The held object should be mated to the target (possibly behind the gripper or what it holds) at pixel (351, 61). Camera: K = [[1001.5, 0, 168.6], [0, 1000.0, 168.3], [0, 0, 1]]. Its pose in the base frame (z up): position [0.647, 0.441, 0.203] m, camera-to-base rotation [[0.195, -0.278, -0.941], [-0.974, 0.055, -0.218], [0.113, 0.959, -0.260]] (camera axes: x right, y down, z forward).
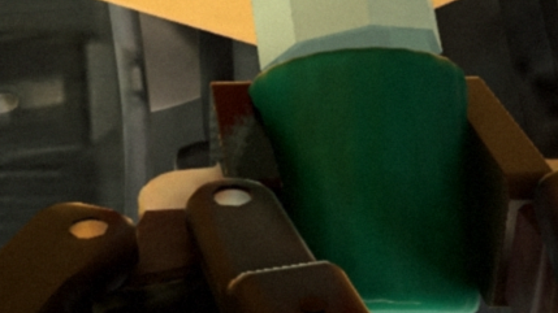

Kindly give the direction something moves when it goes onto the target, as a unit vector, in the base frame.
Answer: [0.00, 0.00, -1.00]
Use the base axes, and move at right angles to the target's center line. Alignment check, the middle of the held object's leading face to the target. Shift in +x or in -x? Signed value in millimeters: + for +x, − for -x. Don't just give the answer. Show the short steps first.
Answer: Move right ≈ 0.1 mm, along [0.42, -0.91, 0.00]
Move away from the camera ≈ -2.6 mm, along [-0.91, -0.42, 0.00]
x: 0.1 × 0.42 + -2.6 × -0.91 = 2.4 mm
So: 2.4
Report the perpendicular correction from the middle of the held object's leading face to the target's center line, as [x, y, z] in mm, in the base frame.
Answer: [2.4, 1.1, 0.0]
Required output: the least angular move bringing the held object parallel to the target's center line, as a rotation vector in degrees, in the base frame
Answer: [6, 3, 0]
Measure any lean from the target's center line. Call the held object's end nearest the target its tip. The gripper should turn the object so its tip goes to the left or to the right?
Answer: So the tip goes to the left.
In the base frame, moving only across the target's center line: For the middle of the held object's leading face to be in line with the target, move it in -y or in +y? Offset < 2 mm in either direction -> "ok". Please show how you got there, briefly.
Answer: Move right ≈ 0.1 mm, along [0.42, -0.91, 0.00]
Move away from the camera ≈ -2.6 mm, along [-0.91, -0.42, 0.00]
y: 0.1 × -0.91 + -2.6 × -0.42 = 1.0 mm
So: ok
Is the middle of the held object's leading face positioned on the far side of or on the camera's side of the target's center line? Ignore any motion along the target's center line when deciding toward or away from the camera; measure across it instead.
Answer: Far side
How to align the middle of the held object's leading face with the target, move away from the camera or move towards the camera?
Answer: Towards
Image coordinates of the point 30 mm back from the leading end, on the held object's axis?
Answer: (364,265)
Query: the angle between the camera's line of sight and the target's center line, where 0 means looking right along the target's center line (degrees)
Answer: 70°
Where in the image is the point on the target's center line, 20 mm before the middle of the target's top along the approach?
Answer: (372,182)
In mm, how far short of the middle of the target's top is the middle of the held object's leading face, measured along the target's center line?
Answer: 2.3 mm
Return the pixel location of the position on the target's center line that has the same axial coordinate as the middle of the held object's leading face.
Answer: (354,75)
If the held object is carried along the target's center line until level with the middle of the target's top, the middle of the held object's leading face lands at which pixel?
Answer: (352,67)
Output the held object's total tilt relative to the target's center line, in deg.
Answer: 6°
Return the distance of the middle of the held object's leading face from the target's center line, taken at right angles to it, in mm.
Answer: 2.6 mm
